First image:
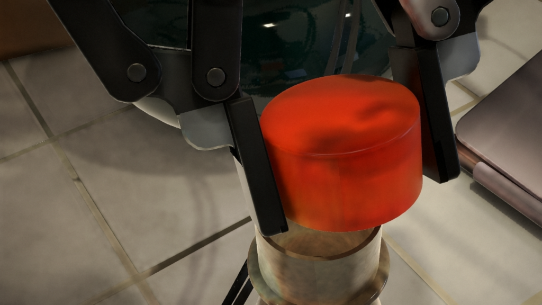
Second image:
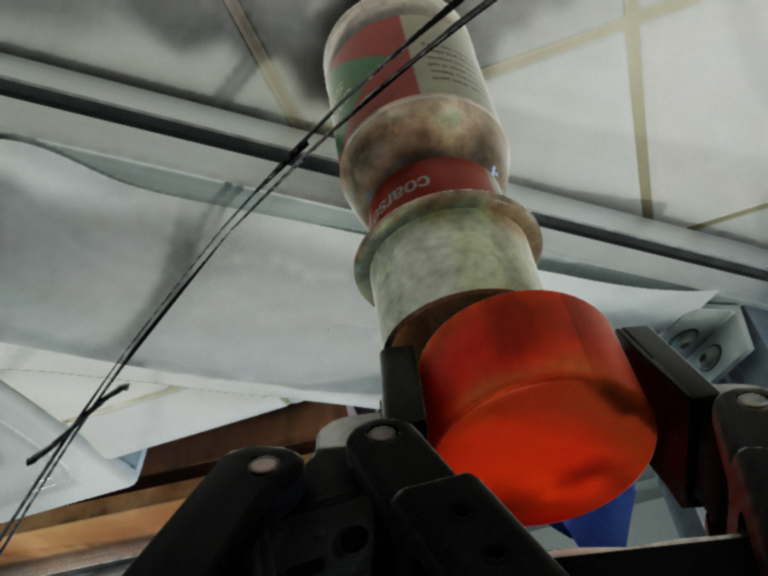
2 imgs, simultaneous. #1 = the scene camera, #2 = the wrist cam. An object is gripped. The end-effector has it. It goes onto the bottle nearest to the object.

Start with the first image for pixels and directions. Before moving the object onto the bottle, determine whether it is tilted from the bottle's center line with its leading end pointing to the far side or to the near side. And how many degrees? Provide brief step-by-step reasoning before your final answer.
If it were straight, the object would be seen about 43° from end-on
It's seen about 54° from end-on
Its rear end leans 54 - 43 = 11° to the far side, so its leading end points to the near side
Answer: Near side, 11 deg
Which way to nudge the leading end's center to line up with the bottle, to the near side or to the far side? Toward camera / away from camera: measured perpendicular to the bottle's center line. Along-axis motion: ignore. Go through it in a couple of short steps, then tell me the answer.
The first image: leading end at (346, 184), bottle at (318, 208)
The second image: leading end at (516, 368), bottle at (469, 344)
Let g be the gap along the axis, d the offset away from the first image's camera, and s the offset to the right in the first image
s ≈ 8.0 mm
In the first image it looks 7.0 mm out along the axis: 0.66 g + 0.75 d - 0.02 s = 7.0
In the second image it looks 7.1 mm out along the axis: 0.83 g - 0.47 d + 0.29 s = 7.1
Solving: g = 7.5 mm, d = 3.0 mm
Answer: Near side
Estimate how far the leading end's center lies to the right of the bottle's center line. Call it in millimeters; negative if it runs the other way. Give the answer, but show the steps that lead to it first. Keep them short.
Leading end at (346, 184), bottle at (318, 208)
Gap along the axis ≈ 7.5 mm
Pushed straight on, it lands at (345, 201)
Its miss has a component of 27.4 px right
Scale that way ≈ 3.43 px/mm
Offset = 27.4 / 3.43 = 8.0 mm
Answer: 8.0
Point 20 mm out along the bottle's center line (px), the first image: (317, 160)
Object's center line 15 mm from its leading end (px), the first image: (341, 140)
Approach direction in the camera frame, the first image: [0.05, 0.71, 0.70]
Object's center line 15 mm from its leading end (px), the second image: (533, 421)
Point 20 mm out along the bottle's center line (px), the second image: (490, 425)
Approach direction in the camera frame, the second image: [-0.14, -0.76, 0.63]
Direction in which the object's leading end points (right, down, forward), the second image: [-0.08, -0.62, 0.78]
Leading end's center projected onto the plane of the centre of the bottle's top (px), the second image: (508, 339)
